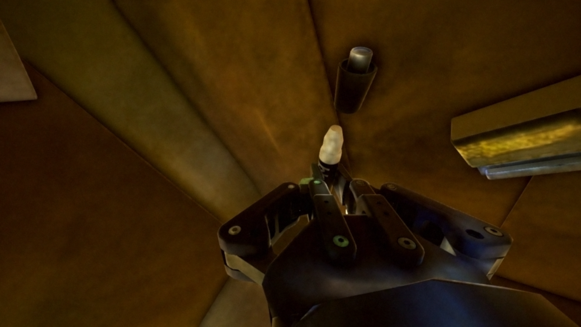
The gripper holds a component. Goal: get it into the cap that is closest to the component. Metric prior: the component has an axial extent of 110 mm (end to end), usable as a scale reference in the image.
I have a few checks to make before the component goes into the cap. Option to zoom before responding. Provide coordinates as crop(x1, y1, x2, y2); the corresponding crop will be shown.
crop(280, 80, 390, 190)
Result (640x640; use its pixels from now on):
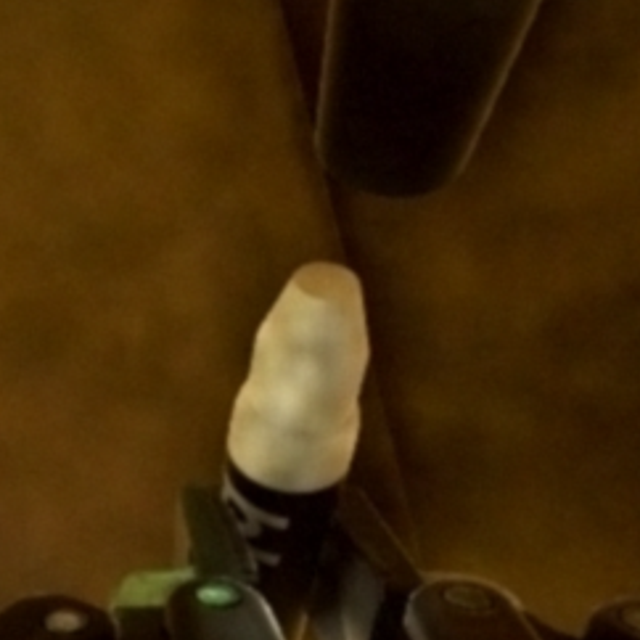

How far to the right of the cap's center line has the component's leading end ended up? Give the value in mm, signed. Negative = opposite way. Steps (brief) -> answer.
Leading end at (326, 281), cap at (389, 151)
Gap along the axis ≈ 21.4 mm
Pushed straight in, it lands at (365, 128)
Its miss has a component of 29.2 px to the left
Scale that way ≈ 9.75 px/mm
Offset = 29.2 / 9.75 = 3.0 mm
Answer: -3.0

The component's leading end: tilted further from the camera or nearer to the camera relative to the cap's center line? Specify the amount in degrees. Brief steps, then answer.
Leading end at (326, 281)
50 mm back along its center line: (266, 546)
If it were straight, that would be at (267, 518)
The difference has a component of 28.7 px nearer to the camera
At about 5.1 px/mm, that's 28.7 / 5.1 = 5.6 mm
Its back end leans asin(5.6 / 50) = 6° that way, so its leading end points further from the camera
Answer: 6 degrees further

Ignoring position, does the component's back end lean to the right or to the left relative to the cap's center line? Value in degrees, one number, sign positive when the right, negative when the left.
1

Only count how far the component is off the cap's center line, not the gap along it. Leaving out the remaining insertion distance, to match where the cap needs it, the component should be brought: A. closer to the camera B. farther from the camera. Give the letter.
A

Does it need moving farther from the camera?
No.

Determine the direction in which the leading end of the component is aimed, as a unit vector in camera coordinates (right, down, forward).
[0.01, -0.69, -0.72]
